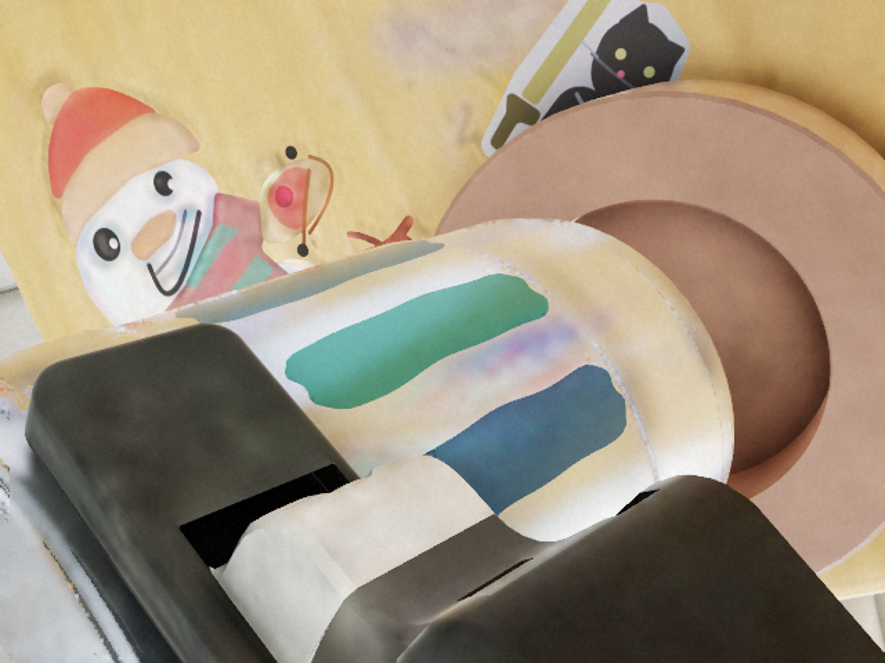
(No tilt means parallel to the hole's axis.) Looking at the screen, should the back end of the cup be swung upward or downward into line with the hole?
upward
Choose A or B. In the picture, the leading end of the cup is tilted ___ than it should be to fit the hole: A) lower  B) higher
B
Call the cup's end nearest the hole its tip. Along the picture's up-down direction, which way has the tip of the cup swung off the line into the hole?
Upward
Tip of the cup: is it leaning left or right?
Right.
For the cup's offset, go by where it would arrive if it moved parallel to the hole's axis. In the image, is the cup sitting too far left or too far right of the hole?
Left
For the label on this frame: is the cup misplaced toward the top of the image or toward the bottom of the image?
Top
